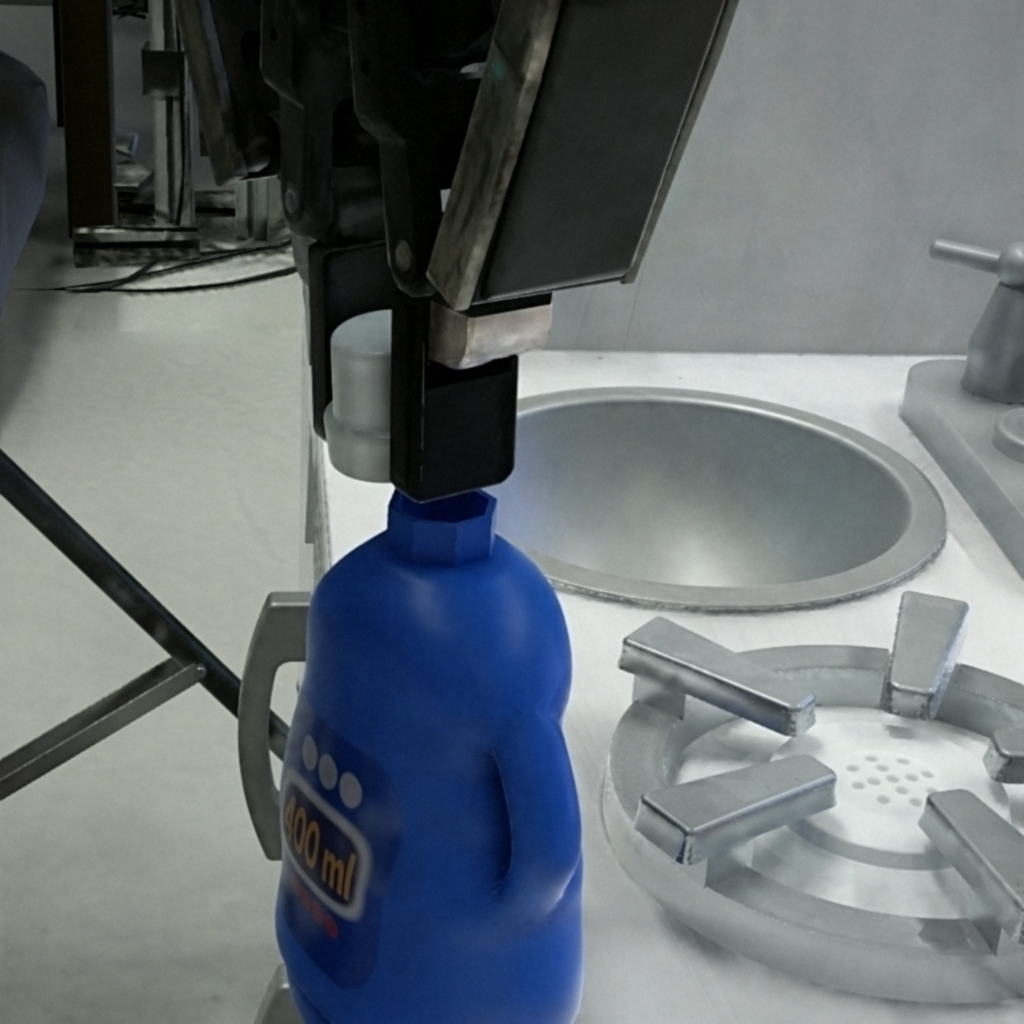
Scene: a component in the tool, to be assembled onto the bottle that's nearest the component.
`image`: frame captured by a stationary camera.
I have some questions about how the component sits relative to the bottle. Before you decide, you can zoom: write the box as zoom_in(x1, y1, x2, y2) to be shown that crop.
zoom_in(170, 250, 550, 630)
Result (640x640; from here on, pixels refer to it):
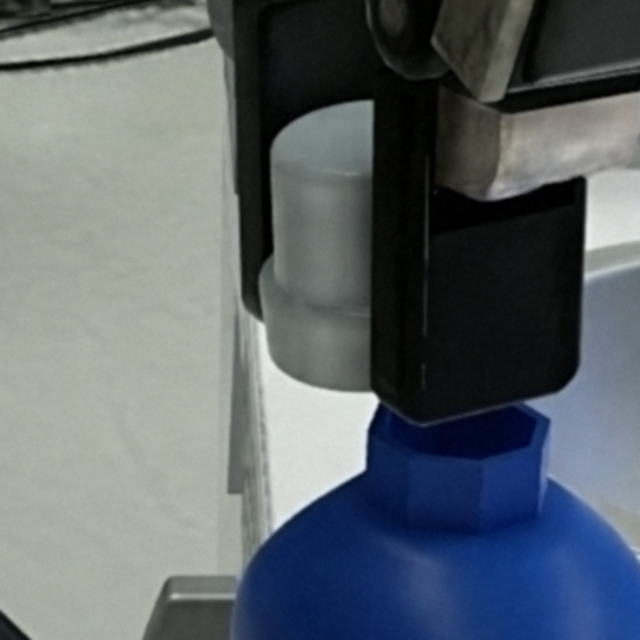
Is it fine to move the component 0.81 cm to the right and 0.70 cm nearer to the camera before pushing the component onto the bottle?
Not yet. Swing the component's rear end 7.2 deg to the right and 4.7 deg further from the camera, pivoting on its leading end. Then make that move, and guide it straight on.
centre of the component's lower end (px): (385, 338)
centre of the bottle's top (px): (459, 424)
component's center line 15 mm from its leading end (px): (372, 211)
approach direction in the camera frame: [-0.06, 0.90, 0.42]
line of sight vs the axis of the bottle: 65.1 deg
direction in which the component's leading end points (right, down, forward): [0.07, 0.86, 0.50]
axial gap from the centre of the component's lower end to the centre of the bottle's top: 0.63 cm
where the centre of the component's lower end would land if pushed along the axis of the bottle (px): (383, 393)
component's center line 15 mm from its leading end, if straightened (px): (390, 206)
